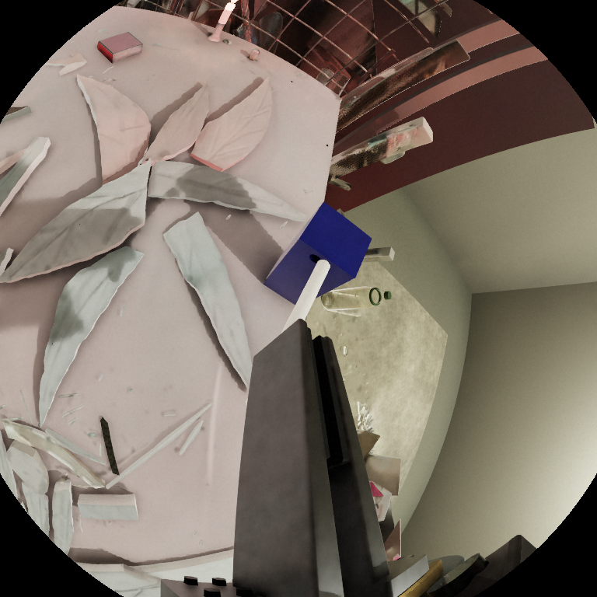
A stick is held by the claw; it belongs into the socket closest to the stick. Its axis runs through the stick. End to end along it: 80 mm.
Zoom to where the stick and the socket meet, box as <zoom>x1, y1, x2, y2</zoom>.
<zoom>270, 220, 370, 320</zoom>
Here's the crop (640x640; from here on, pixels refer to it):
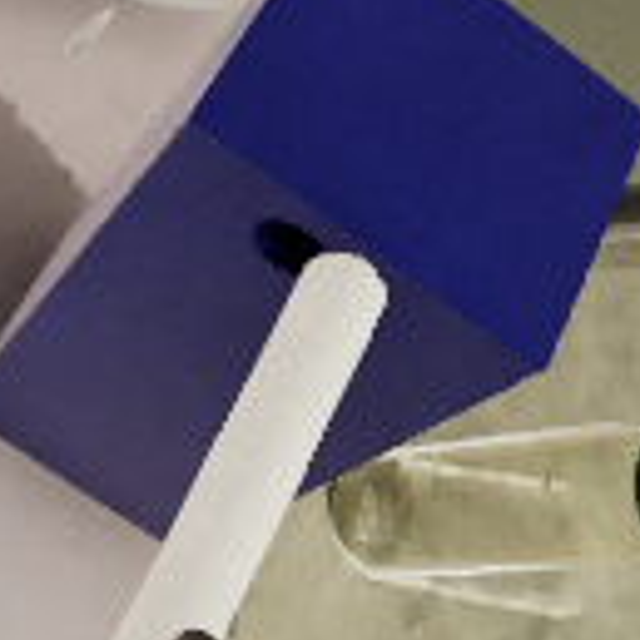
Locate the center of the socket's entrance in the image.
[290, 249]
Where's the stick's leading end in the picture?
[354, 268]
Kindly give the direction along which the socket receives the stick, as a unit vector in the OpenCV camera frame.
[0.45, -0.81, 0.37]
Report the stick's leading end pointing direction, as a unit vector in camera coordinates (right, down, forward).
[0.43, -0.84, 0.32]
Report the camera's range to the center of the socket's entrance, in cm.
13.4 cm
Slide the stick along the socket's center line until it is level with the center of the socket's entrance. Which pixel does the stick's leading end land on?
[374, 229]
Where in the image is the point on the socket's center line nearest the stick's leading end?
[269, 286]
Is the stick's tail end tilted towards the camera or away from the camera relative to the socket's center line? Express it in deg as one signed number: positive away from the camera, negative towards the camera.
3
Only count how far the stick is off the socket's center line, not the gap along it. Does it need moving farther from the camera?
Yes.
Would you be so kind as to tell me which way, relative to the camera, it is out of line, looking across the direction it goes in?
Toward the camera
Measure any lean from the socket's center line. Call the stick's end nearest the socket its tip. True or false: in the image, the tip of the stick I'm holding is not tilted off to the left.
False
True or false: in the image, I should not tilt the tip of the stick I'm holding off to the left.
True
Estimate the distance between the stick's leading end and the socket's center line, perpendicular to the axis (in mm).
10.6 mm
